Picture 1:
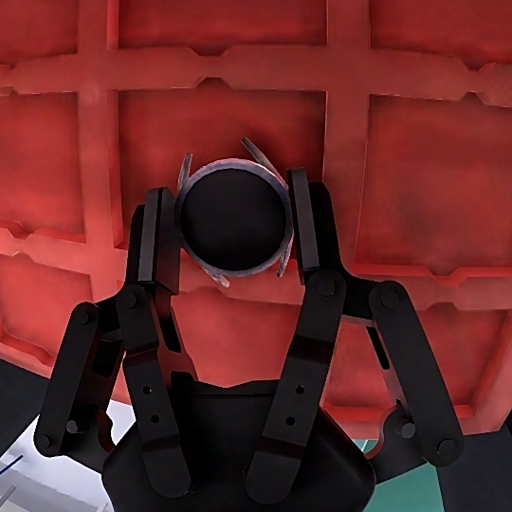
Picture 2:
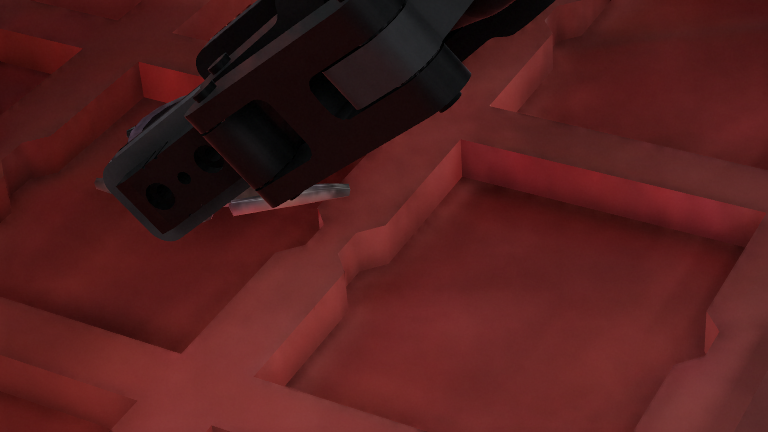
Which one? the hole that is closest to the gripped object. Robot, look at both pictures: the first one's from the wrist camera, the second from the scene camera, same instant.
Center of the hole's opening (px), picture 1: (208, 178)
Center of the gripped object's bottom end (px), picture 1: (236, 214)
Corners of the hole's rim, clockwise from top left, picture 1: (106, 78), (329, 78), (313, 280), (113, 256)
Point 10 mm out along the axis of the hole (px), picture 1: (201, 184)
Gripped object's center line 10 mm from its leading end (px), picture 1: (232, 221)
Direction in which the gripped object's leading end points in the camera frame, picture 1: [0.20, -0.14, 0.97]
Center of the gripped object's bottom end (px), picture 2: (235, 170)
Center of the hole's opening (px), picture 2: (156, 191)
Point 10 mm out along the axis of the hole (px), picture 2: (150, 154)
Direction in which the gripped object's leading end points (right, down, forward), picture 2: [0.09, 0.85, 0.52]
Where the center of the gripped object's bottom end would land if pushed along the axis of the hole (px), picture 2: (236, 176)
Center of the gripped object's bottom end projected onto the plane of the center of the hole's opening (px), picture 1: (236, 213)
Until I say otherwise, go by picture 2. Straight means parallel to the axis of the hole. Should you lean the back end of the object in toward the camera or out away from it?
toward
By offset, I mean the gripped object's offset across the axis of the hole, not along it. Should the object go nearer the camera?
Yes
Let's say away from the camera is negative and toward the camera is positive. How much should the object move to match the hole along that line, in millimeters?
+1.2 mm
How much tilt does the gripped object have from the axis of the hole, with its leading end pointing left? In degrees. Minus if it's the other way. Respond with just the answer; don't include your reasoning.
-1
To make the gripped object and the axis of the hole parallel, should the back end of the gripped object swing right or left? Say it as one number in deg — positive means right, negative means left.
1
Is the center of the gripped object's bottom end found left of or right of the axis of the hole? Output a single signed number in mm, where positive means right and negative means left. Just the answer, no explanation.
18.1
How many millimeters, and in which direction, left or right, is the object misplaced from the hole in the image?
18.1 mm, right
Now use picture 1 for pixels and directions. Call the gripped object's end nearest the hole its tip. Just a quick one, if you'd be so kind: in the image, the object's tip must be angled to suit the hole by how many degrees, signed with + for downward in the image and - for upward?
-3°
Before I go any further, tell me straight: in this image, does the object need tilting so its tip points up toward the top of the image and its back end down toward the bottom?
Yes
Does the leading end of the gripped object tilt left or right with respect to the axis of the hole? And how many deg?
Left, 3 degrees
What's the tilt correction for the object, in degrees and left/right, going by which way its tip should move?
3° right
